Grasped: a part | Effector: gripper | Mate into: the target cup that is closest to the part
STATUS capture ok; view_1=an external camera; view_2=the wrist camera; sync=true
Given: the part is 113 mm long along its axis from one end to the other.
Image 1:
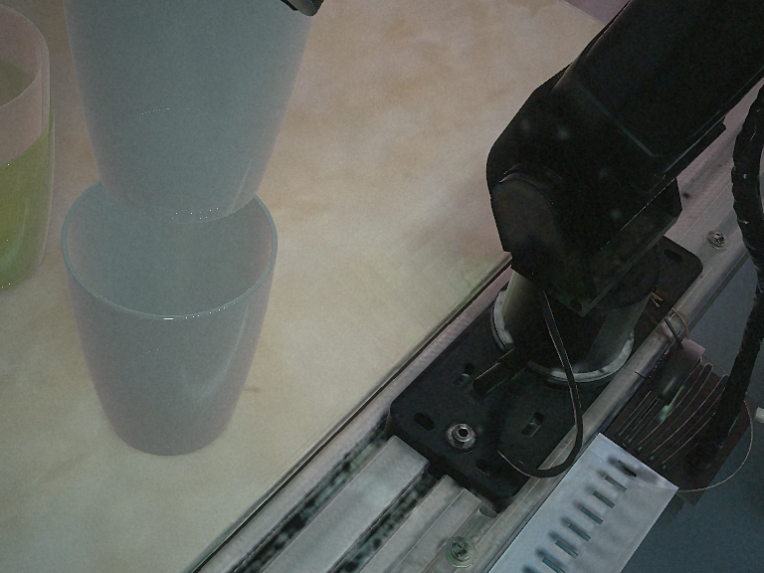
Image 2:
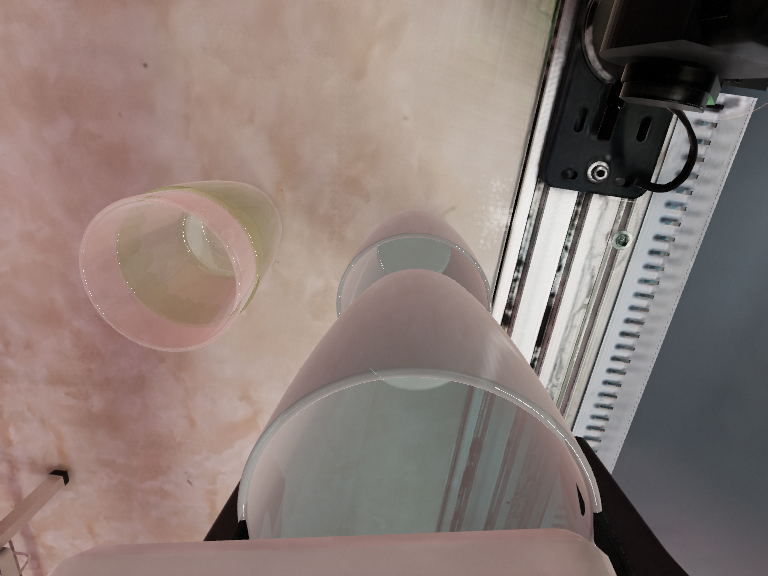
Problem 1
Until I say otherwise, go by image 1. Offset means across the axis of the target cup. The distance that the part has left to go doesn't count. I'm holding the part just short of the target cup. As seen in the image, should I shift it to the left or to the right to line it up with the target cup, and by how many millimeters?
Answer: To the left, 3 mm
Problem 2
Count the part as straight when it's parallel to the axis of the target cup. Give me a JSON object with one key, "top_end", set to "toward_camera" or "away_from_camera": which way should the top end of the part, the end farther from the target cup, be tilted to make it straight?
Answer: {"top_end": "toward_camera"}
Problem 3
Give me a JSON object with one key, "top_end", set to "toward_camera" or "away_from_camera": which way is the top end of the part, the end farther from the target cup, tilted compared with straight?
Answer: {"top_end": "away_from_camera"}
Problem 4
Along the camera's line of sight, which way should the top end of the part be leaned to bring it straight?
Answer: Toward the camera
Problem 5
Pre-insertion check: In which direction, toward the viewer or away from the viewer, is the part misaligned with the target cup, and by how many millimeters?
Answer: Away from the viewer, 3 mm
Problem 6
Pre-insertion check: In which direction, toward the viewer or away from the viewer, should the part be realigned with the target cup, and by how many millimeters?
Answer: Toward the viewer, 3 mm
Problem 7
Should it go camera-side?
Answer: Yes.
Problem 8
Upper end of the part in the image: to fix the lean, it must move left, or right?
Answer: left
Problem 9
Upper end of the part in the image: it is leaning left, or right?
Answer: right
